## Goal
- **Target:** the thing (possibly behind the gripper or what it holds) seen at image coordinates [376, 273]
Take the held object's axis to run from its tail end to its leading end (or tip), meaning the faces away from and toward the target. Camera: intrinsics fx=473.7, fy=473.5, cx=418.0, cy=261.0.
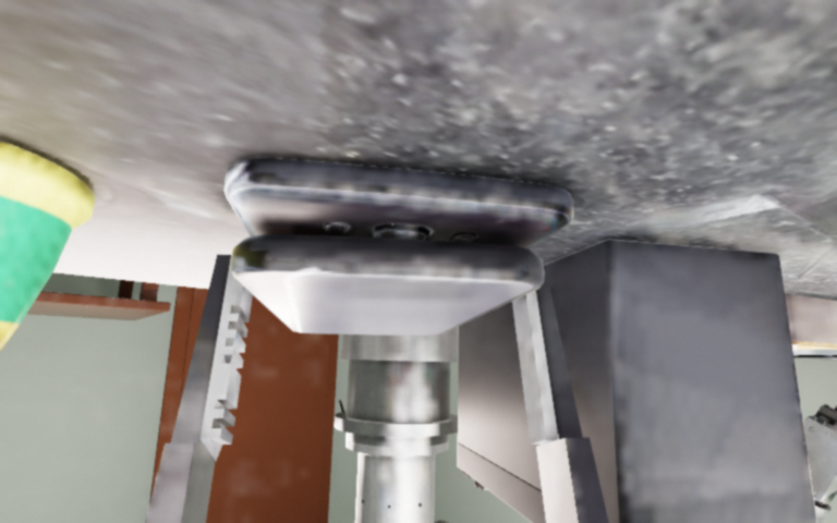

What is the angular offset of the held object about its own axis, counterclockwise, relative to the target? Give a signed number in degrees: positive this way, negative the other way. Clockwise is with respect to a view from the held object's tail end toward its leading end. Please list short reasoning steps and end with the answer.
Across its leading end, its midline runs from (276, 288) to (472, 295)
Matched to the target, that would run from (275, 288) to (471, 296)
So it's rolled about 2° counterclockwise
Answer: 2
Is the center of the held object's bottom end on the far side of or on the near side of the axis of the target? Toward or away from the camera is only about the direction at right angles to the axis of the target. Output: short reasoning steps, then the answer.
Leading end at (377, 292), target at (376, 273)
Gap along the axis ≈ 5.4 mm
Pushed straight on, it lands at (378, 277)
Its miss has a component of 3.6 px to the far side
Scale that way ≈ 0.49 px/mm
Offset = 3.6 / 0.49 = 7.3 mm
Answer: far side
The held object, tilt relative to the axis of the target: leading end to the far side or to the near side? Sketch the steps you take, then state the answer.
If it were straight, the held object would be seen about 82° from end-on
It's seen about 80° from end-on
Its tail end leans 82 - 80 = 2° to the near side, so its leading end points to the far side
Answer: far side
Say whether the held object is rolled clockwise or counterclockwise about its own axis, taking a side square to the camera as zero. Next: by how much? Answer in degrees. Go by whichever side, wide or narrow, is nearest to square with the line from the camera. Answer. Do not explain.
clockwise, 3°
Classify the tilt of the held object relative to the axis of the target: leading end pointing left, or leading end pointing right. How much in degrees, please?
left, 1°
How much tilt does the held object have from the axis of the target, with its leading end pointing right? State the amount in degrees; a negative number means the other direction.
-1
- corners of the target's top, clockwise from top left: (224, 194), (580, 223), (431, 302), (287, 295)
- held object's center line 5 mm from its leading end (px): (377, 305)
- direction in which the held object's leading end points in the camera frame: [0.01, -0.97, 0.24]
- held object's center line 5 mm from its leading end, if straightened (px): (376, 306)
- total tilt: 2°
